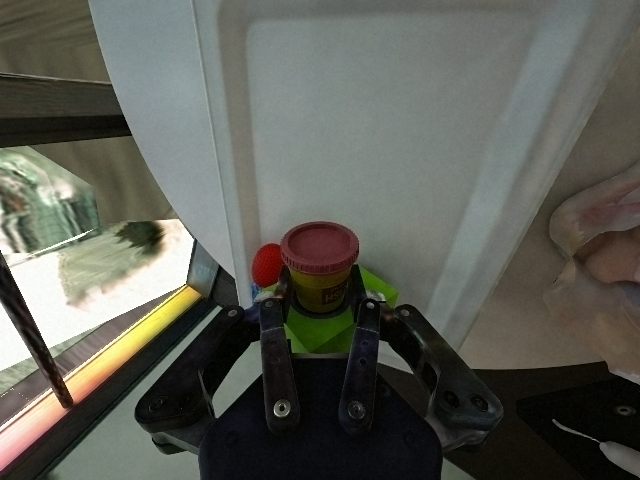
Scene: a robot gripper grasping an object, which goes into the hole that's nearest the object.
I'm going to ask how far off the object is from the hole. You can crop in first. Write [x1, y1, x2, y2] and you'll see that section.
[220, 180, 380, 340]
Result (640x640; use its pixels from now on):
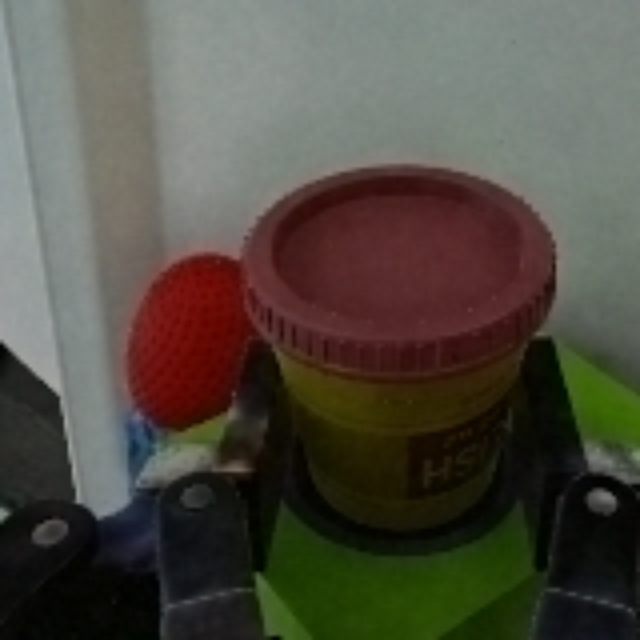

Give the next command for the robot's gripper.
Swing the object's tail end 3.4° right and 5.0° away from the camera, pivoting on its leading end. Shift the object 2.2 mm away from the camera. Then push it straight in.
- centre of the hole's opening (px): [398, 457]
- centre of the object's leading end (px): [402, 454]
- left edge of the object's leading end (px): [309, 452]
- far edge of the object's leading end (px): [406, 389]
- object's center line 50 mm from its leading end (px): [398, 244]
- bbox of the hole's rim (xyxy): [290, 389, 505, 540]
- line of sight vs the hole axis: 47.0°
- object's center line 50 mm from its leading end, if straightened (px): [417, 231]
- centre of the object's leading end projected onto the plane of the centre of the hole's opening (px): [401, 465]
